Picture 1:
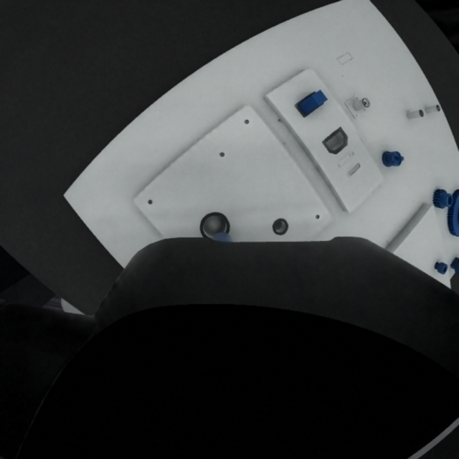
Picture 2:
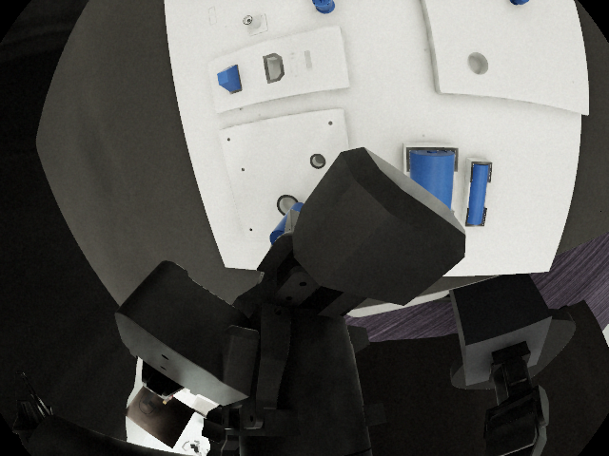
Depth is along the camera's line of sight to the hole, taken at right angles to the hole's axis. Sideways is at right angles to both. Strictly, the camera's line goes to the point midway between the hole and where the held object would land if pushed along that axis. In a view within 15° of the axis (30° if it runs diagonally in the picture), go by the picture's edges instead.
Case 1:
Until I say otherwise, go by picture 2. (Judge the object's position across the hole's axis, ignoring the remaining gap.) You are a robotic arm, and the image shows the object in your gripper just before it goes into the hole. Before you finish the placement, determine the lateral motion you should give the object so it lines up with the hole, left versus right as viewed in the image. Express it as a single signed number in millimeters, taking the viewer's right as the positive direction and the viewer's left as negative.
-10.4 mm
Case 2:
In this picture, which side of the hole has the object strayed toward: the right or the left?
It has strayed toward the right.
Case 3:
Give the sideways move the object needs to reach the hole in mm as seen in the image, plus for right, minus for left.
-10.4 mm
